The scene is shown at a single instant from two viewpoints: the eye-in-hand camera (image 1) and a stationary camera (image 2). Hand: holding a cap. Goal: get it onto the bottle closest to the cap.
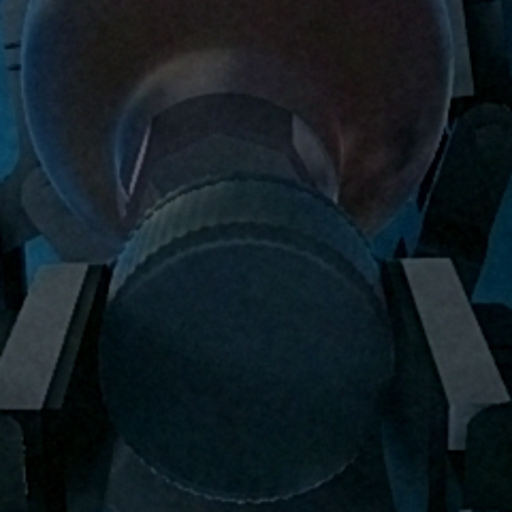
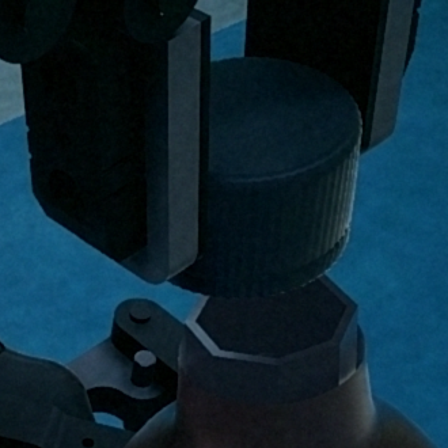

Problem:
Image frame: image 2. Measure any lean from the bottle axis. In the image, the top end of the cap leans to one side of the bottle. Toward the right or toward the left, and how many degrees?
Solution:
Toward the right, 5°
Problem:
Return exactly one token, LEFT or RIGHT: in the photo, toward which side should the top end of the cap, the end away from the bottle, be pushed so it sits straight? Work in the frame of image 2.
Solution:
LEFT
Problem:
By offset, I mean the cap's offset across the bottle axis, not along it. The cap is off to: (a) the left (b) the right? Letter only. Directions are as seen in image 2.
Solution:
a
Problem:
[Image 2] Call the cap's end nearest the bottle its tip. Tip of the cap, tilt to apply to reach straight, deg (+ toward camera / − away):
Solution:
6°
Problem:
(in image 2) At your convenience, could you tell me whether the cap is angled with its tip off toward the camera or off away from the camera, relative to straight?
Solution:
Away
